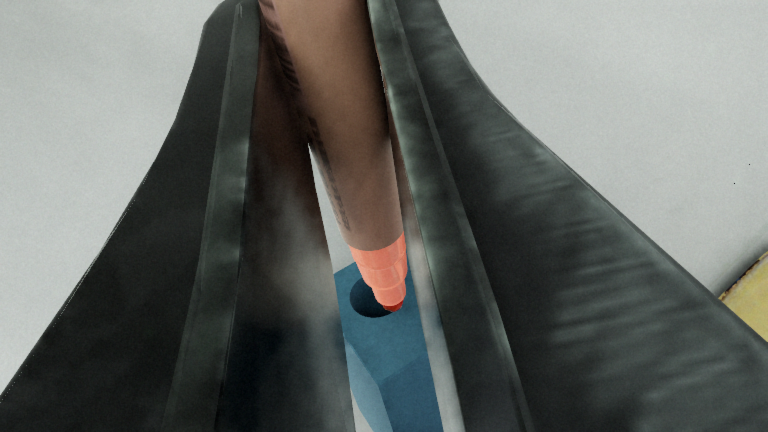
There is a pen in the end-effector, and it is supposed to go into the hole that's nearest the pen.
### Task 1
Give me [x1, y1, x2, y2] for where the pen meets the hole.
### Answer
[230, 122, 540, 432]
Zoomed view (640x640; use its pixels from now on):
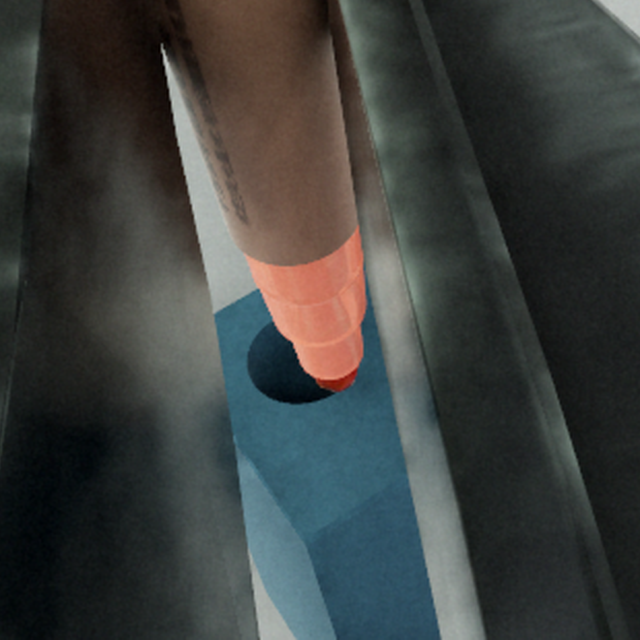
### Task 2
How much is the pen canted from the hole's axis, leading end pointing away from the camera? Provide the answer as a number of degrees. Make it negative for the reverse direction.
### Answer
+5
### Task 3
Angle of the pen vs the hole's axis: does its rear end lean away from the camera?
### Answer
no
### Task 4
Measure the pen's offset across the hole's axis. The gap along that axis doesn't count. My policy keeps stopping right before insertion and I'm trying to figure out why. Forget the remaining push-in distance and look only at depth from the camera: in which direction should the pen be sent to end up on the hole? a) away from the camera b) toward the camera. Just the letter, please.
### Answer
a
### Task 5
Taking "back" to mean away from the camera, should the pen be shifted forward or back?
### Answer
back
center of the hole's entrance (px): (304, 355)
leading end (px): (340, 383)
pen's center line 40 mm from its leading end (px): (266, 92)
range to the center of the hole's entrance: 12.2 cm
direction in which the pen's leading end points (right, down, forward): [0.15, 0.63, 0.76]
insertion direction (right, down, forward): [0.16, 0.70, 0.70]
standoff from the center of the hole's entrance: 3.1 mm
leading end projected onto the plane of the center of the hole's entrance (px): (345, 402)
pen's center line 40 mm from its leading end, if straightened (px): (262, 58)
